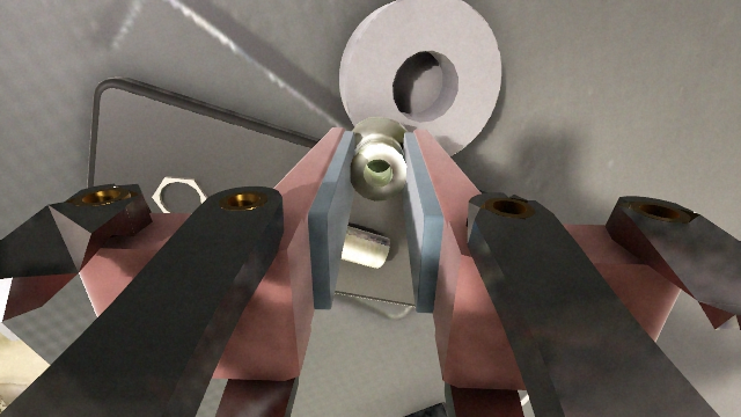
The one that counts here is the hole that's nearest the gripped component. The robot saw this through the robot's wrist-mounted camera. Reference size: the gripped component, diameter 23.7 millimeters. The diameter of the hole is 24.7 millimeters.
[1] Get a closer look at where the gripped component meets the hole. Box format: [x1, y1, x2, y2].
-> [240, 0, 560, 320]
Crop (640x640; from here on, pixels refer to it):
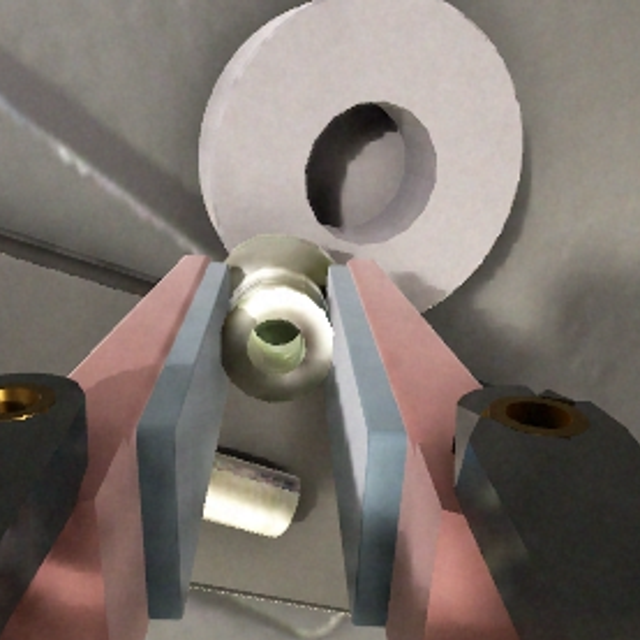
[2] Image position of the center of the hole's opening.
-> [371, 176]
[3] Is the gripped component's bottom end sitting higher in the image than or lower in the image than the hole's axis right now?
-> Lower
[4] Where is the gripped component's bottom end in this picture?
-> [278, 304]
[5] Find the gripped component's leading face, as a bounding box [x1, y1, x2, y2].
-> [209, 233, 347, 369]
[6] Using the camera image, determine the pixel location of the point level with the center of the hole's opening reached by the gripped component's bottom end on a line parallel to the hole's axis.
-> [264, 282]
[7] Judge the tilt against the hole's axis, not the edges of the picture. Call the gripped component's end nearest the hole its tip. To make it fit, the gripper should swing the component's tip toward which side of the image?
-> Left
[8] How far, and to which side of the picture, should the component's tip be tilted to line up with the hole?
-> 11.2° to the left
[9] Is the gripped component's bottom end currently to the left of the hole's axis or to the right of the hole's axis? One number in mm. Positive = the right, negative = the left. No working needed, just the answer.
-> -19.9
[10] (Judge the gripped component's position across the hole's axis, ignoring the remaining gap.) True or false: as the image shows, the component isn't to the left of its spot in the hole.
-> False
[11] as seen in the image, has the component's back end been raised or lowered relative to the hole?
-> it's been raised.
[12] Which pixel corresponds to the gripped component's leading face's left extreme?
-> [208, 304]
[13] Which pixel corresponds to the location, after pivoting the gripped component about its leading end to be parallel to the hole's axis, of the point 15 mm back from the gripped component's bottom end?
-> [296, 333]
